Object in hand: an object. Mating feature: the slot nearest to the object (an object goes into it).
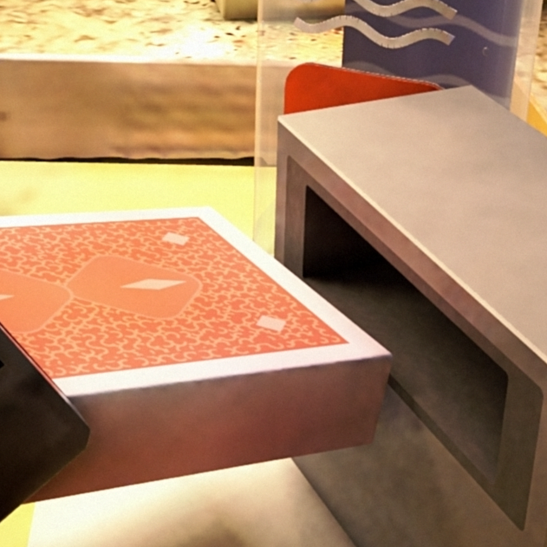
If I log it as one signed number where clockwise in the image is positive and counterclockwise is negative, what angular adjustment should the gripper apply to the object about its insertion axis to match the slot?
2°
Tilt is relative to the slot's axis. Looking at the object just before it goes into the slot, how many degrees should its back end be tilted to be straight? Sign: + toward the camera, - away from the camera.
-11°
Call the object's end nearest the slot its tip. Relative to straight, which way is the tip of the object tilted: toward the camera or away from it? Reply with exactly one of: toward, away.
away
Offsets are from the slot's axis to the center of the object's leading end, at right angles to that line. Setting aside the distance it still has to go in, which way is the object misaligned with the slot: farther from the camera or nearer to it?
Farther
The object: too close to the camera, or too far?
Too far
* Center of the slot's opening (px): [391, 319]
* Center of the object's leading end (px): [285, 314]
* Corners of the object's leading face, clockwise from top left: [211, 203], [395, 354], [374, 445], [197, 281]
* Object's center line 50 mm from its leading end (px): [39, 340]
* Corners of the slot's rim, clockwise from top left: [305, 181], [509, 375], [494, 487], [302, 277]
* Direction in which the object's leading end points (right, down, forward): [0.84, -0.06, 0.54]
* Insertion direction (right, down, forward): [0.91, -0.18, 0.38]
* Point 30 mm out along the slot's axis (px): [227, 356]
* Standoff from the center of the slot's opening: 5.9 mm
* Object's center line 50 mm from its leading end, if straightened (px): [27, 371]
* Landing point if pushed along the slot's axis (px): [314, 307]
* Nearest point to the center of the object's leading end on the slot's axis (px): [360, 326]
